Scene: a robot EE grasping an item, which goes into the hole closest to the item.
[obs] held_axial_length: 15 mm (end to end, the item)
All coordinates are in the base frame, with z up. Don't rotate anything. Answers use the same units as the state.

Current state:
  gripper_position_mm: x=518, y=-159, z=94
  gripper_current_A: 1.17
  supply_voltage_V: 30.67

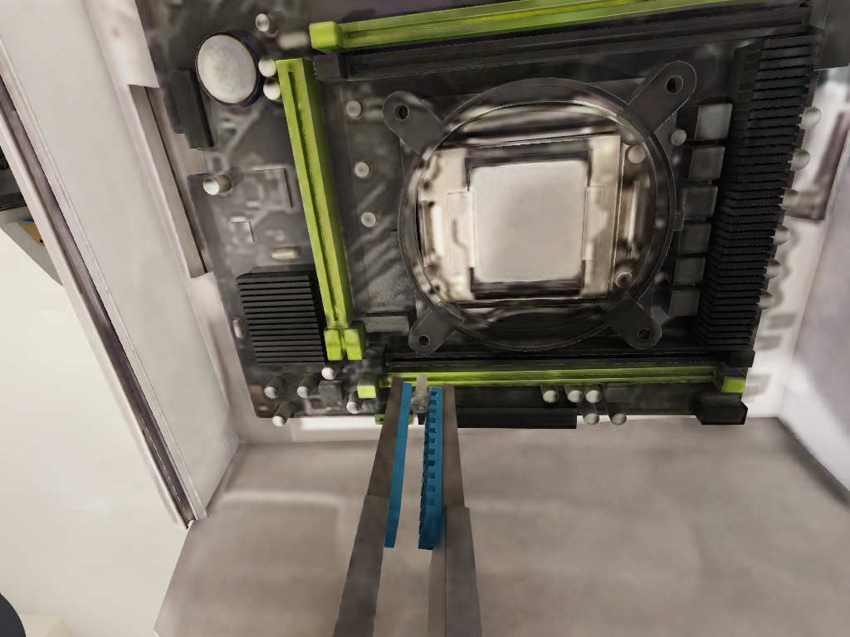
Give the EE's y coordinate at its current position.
-159 mm
